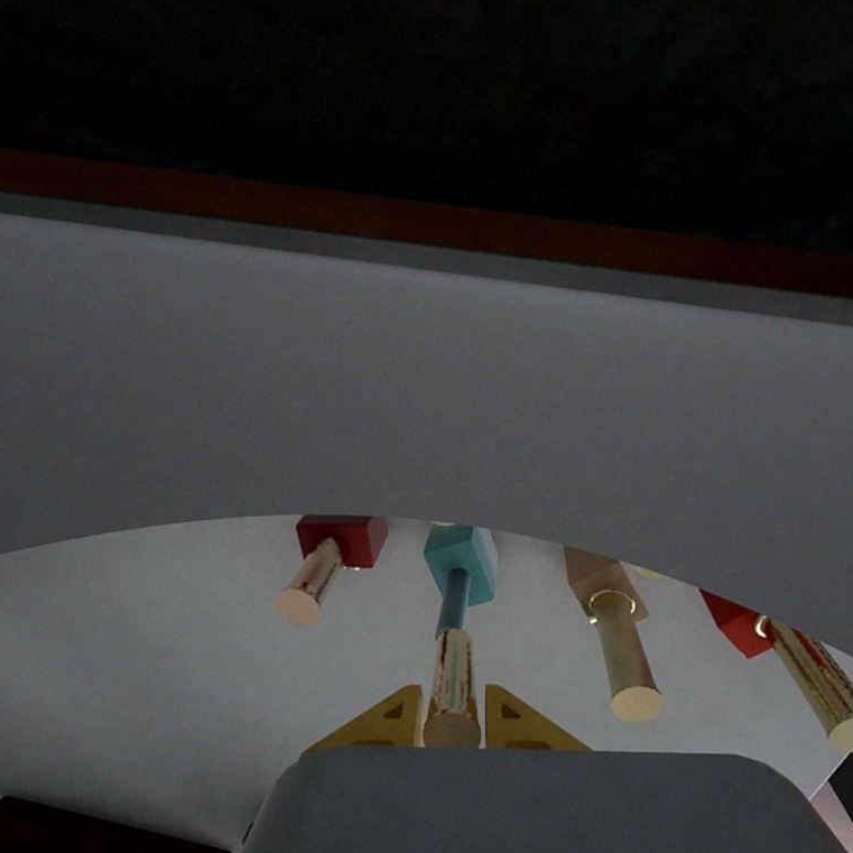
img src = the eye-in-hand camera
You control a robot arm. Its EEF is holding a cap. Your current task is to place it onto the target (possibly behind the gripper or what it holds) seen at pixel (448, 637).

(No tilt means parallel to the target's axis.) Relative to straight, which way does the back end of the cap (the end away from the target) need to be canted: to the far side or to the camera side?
Far side
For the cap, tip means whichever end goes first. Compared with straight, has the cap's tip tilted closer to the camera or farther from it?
Farther from the camera.
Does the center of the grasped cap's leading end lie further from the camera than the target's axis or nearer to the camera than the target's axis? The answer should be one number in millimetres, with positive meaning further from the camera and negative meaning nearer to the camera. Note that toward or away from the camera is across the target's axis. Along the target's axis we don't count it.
-0.6
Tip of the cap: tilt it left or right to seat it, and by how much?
Right by 3°
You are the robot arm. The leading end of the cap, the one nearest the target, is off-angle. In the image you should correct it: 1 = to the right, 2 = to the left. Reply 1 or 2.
1
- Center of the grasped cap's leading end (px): [455, 645]
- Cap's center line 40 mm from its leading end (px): [452, 724]
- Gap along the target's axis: 4.2 mm
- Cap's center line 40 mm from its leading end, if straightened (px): [439, 745]
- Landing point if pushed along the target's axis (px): [456, 637]
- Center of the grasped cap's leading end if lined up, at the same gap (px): [447, 645]
